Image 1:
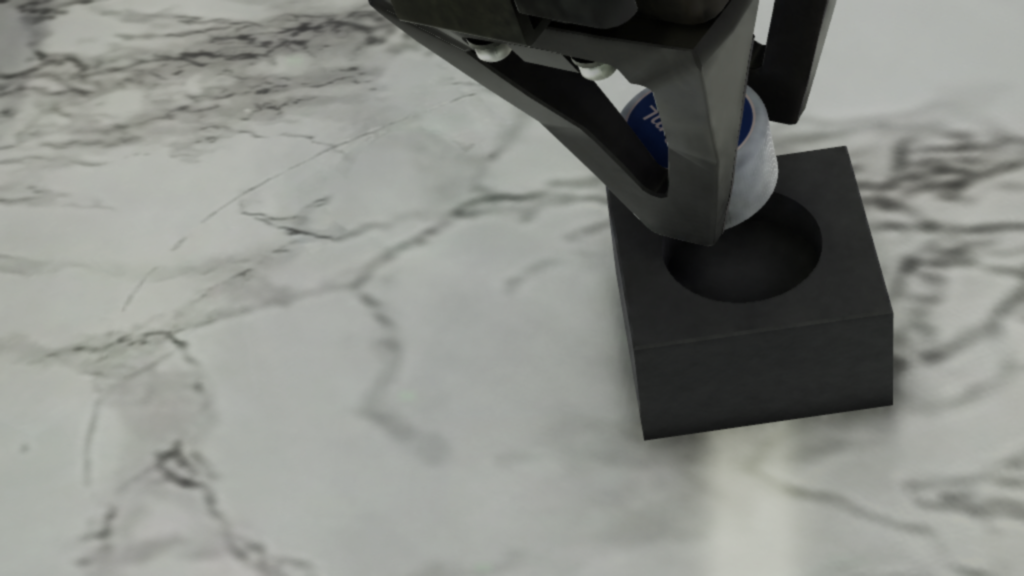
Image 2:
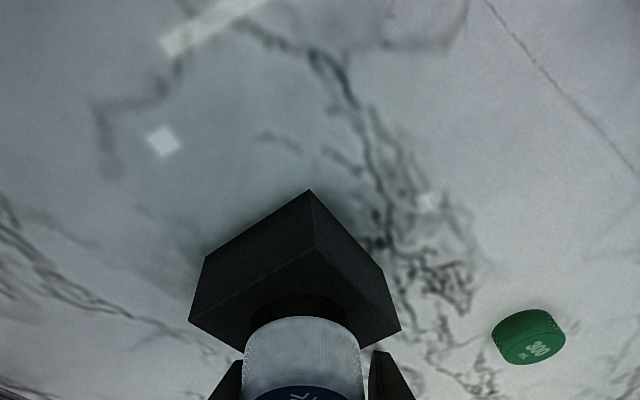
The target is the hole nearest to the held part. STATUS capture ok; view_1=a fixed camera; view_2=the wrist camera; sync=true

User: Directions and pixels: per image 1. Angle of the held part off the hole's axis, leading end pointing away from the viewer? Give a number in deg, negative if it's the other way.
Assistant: +1.4
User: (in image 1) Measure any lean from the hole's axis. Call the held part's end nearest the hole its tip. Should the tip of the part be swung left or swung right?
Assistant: It should be swung left.
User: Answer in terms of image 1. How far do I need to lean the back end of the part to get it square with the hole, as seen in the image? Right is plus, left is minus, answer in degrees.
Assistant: 5.0°
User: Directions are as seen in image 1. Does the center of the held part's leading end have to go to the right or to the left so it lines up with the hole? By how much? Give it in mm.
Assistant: right, 7.2 mm
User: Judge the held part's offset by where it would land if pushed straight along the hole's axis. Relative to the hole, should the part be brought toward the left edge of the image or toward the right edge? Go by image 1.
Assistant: It should be brought toward the right edge.
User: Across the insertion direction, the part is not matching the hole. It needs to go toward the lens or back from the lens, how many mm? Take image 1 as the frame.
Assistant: Toward the lens, 4.8 mm.
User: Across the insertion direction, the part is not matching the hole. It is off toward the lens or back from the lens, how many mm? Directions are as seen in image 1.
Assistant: Back from the lens, 4.8 mm.
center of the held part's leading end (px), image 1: [700, 178]
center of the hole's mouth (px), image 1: [741, 244]
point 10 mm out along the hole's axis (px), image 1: [739, 208]
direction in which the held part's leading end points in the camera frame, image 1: [0.20, 0.66, 0.73]
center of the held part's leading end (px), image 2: [302, 353]
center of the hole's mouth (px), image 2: [299, 326]
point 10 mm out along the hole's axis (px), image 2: [300, 357]
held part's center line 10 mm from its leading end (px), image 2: [301, 391]
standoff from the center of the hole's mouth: 14.1 mm
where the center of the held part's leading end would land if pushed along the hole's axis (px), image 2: [300, 309]
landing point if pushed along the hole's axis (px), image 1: [704, 229]
